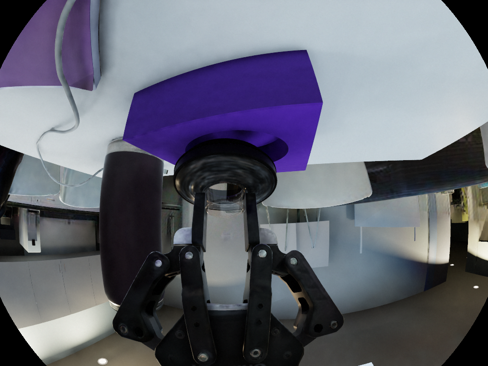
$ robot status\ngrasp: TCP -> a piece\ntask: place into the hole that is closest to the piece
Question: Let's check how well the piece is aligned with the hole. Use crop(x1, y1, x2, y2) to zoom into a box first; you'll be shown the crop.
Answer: crop(140, 40, 340, 240)
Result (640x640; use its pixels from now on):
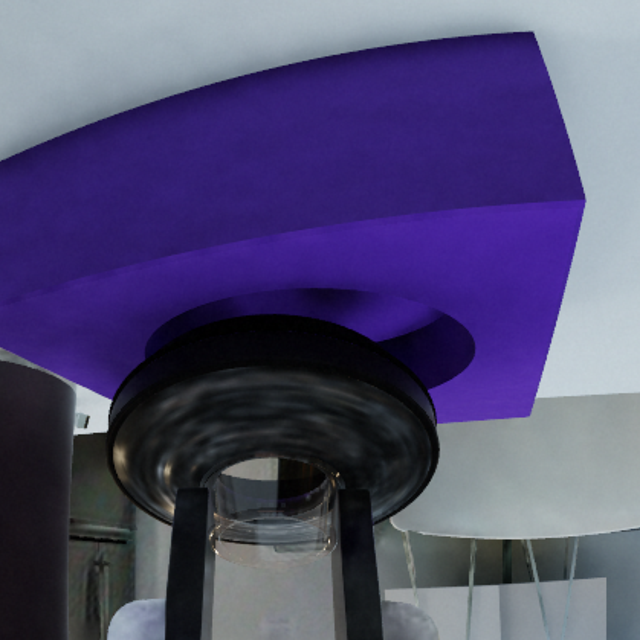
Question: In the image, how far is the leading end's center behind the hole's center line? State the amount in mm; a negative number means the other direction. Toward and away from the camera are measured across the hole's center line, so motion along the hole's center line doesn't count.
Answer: -0.2
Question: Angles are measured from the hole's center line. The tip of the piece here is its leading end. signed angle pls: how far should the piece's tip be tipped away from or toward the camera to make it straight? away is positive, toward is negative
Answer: -22.7°
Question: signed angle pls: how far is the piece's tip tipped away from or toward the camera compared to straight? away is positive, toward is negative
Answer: +22.7°
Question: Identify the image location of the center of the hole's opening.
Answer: (310, 363)
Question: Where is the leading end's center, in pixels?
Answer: (272, 420)
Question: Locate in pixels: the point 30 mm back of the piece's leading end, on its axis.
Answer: (272, 530)
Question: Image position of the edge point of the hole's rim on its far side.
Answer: (306, 408)
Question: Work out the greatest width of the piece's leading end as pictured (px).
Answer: 284 px
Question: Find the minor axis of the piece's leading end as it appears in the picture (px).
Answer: 178 px
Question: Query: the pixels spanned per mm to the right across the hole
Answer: 4.0
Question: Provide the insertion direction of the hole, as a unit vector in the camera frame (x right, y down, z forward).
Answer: [-0.02, -0.98, 0.19]
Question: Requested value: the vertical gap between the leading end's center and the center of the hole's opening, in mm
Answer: 14.6 mm
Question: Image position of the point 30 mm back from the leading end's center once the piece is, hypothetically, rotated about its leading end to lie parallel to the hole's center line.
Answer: (273, 543)
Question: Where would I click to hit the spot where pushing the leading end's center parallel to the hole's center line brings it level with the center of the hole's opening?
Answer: (272, 363)
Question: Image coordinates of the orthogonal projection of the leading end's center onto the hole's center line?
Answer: (311, 419)
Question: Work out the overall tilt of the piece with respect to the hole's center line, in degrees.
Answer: 22.7°
